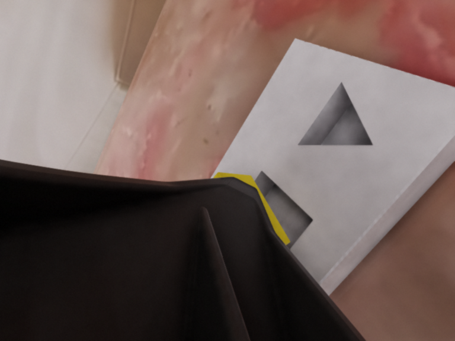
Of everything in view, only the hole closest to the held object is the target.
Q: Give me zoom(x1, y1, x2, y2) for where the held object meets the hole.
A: zoom(200, 111, 430, 341)
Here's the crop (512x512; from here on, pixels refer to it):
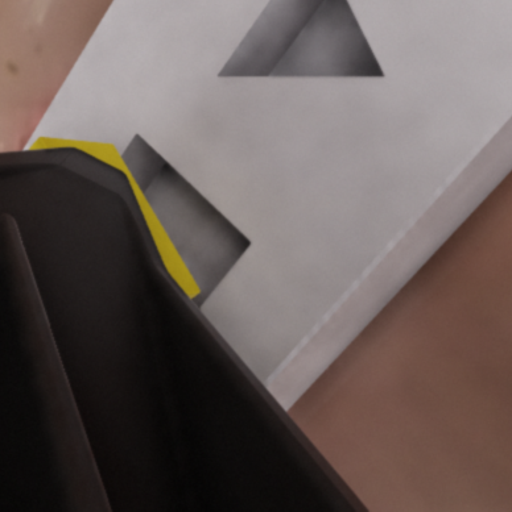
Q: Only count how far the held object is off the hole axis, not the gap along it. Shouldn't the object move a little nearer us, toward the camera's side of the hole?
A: Yes
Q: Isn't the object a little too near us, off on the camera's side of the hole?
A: No
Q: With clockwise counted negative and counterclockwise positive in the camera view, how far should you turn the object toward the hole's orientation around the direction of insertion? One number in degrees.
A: +15°
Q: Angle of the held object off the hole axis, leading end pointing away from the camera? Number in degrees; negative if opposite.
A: 1
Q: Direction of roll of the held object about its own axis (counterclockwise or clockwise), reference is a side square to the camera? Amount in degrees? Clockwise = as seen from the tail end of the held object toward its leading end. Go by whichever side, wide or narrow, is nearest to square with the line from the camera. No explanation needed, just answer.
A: 27° counterclockwise
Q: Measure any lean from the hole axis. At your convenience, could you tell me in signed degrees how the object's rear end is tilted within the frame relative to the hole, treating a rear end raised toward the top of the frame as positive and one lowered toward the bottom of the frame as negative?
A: -7°
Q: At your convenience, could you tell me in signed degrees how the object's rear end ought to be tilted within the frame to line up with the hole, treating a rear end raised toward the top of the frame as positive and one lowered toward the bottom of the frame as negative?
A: +7°
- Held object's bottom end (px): (99, 259)
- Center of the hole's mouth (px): (139, 248)
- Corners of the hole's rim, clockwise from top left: (136, 132), (251, 242), (142, 379), (55, 253)
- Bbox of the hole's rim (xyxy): [55, 132, 251, 379]
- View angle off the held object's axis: 42°
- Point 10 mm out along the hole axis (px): (105, 245)
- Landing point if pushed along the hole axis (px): (121, 260)
